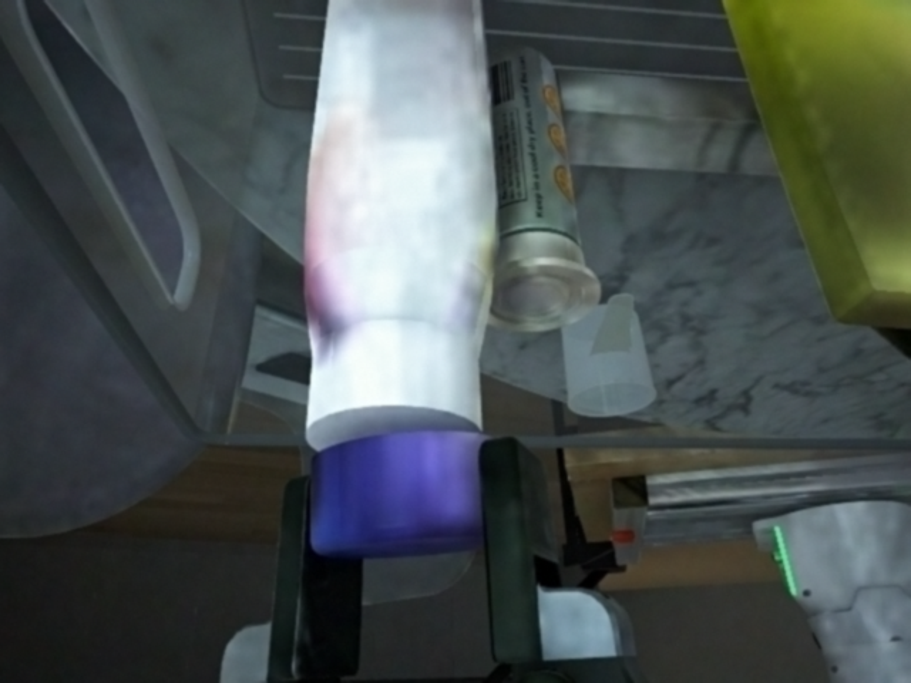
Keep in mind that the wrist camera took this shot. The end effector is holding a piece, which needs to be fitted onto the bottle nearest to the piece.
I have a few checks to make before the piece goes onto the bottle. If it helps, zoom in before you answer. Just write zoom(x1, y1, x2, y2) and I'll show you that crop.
zoom(250, 290, 590, 630)
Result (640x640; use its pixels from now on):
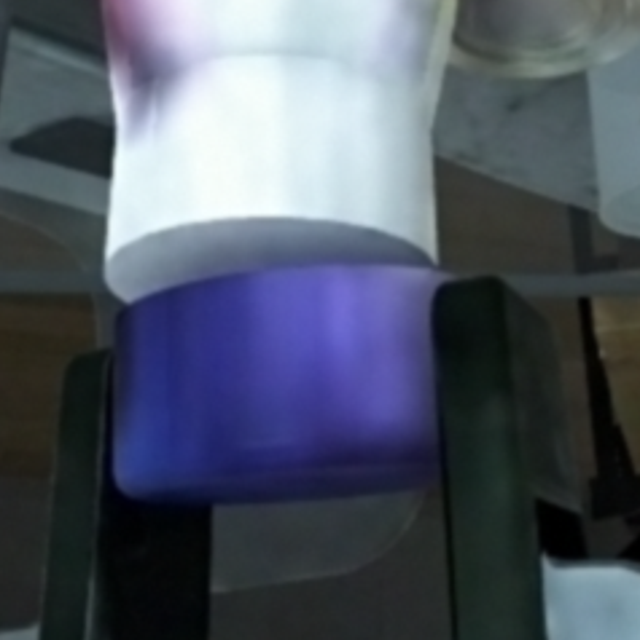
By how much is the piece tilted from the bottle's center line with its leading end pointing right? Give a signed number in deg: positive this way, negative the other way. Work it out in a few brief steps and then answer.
Leading end at (301, 310)
10 mm back along its center line: (305, 404)
If it were straight, that would be at (300, 402)
The difference has a component of 5.6 px right
At about 9.6 px/mm, that's 5.6 / 9.6 = 0.6 mm
Its rear end leans asin(0.6 / 10) = 3° that way, so its leading end points left
Final answer: -3
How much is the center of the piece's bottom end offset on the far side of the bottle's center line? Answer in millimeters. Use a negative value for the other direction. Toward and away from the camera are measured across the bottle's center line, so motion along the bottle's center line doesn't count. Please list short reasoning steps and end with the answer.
Leading end at (301, 310), bottle at (272, 280)
Gap along the axis ≈ 3.2 mm
Pushed straight on, it lands at (301, 282)
Its miss has a component of 1.5 px away from the camera
Scale that way ≈ 3.13 px/mm
Offset = 1.5 / 3.13 = 0.5 mm
Final answer: 0.5
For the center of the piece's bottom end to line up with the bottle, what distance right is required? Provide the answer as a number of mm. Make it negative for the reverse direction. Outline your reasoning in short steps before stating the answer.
Leading end at (301, 310), bottle at (272, 280)
Gap along the axis ≈ 3.2 mm
Pushed straight on, it lands at (301, 282)
Its miss has a component of 28.5 px right
Scale that way ≈ 9.2 px/mm
Offset = 28.5 / 9.2 = 3.1 mm
Final answer: -3.1
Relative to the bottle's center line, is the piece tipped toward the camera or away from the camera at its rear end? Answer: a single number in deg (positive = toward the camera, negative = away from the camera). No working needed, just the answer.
-5
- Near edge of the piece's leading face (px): (305, 260)
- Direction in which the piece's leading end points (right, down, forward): [-0.08, -0.92, 0.39]
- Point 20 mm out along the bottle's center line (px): (269, 468)
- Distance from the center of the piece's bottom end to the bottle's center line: 3.1 mm
